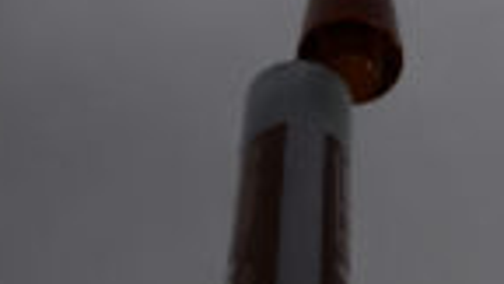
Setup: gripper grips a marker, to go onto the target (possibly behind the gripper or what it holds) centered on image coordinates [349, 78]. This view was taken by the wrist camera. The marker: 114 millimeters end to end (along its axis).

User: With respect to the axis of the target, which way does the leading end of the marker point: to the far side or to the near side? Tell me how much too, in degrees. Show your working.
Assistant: Leading end at (298, 104)
30 mm back along its center line: (291, 221)
If it were straight, that would be at (292, 222)
The difference has a component of 1.7 px to the near side
At about 5.44 px/mm, that's 1.7 / 5.44 = 0.3 mm
Its back end leans asin(0.3 / 30) = 1° that way, so its leading end points to the far side
Answer: 1 deg to the far side
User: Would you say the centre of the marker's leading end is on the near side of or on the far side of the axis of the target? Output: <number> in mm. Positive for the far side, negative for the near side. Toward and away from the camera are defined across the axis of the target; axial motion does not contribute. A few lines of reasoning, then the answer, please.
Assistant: Leading end at (298, 104), target at (349, 78)
Gap along the axis ≈ 5.4 mm
Pushed straight on, it lands at (299, 86)
Its miss has a component of 9.1 px to the far side
Scale that way ≈ 5.05 px/mm
Offset = 9.1 / 5.05 = 1.8 mm
Answer: 1.8
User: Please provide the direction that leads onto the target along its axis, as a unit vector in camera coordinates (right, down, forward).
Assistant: [0.05, -0.50, 0.87]
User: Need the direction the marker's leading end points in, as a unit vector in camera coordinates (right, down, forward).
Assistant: [0.06, -0.49, 0.87]
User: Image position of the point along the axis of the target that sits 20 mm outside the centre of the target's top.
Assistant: (350, 150)
